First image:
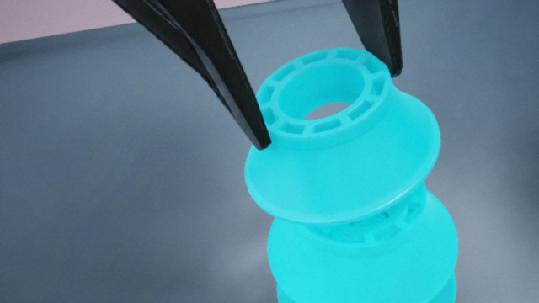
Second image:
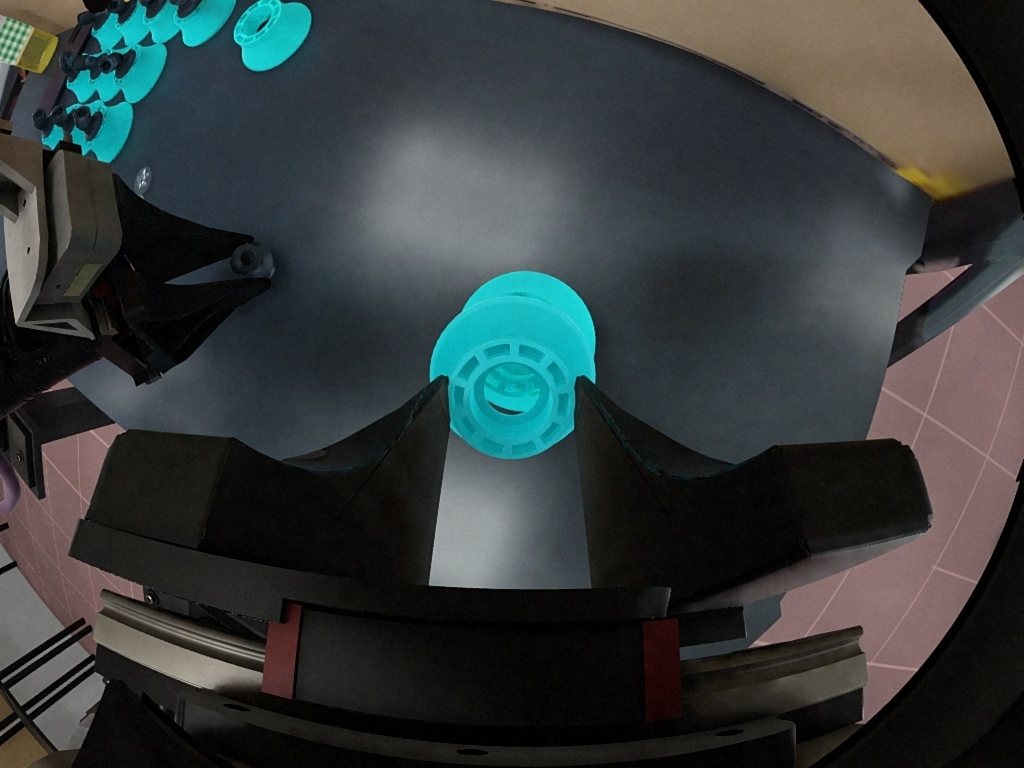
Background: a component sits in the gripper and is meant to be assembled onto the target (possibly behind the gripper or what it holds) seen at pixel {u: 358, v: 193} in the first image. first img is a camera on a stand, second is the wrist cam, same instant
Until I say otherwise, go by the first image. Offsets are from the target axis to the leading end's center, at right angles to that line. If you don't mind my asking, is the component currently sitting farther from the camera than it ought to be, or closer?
farther

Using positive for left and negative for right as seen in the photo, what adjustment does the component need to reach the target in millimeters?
-4.6 mm

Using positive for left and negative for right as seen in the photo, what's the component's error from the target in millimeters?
+4.6 mm

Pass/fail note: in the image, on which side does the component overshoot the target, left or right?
Left

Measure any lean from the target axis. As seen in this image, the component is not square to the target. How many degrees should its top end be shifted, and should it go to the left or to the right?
10 degrees, to the right

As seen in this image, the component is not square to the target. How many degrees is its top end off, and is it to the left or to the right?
10 degrees, to the left

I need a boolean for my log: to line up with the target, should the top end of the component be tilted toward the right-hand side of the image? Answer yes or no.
yes

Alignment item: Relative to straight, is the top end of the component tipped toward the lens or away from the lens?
The top end is tipped 6° away from the lens.

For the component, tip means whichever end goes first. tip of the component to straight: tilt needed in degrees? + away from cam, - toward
+6°
